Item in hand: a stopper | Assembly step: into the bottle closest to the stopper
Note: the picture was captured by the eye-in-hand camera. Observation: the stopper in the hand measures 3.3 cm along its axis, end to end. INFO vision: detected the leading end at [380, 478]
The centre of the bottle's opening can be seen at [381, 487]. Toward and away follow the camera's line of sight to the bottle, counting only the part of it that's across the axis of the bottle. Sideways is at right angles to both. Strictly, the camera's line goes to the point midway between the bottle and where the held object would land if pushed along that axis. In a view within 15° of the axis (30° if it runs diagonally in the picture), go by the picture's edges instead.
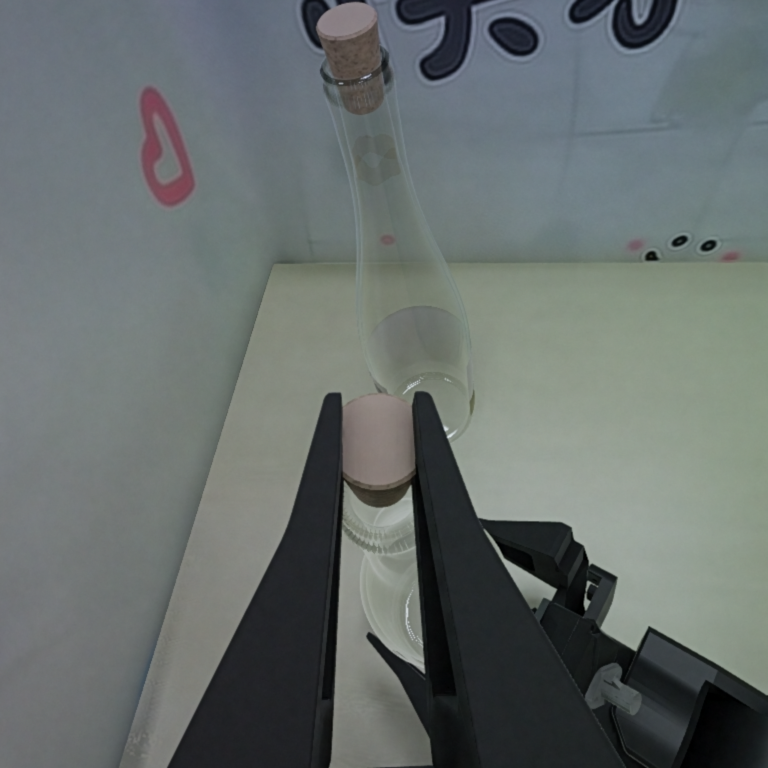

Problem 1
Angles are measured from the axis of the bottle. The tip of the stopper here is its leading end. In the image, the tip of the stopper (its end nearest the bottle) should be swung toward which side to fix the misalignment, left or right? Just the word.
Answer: right

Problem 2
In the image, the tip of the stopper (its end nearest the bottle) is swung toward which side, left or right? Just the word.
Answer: left

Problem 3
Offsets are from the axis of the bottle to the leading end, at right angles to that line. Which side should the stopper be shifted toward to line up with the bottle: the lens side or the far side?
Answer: the lens side

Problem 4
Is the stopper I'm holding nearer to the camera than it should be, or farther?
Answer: It's farther than it should be.

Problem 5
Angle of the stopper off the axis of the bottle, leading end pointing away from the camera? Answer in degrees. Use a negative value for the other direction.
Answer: 8

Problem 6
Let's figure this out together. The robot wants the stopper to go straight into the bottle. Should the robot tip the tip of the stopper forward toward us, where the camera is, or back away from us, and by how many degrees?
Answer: Forward toward us, 8 degrees.
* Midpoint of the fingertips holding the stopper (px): [377, 402]
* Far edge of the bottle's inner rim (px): [364, 455]
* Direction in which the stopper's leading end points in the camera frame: [0.01, 0.42, 0.91]
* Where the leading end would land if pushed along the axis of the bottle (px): [381, 480]
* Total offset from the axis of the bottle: 1.9 mm
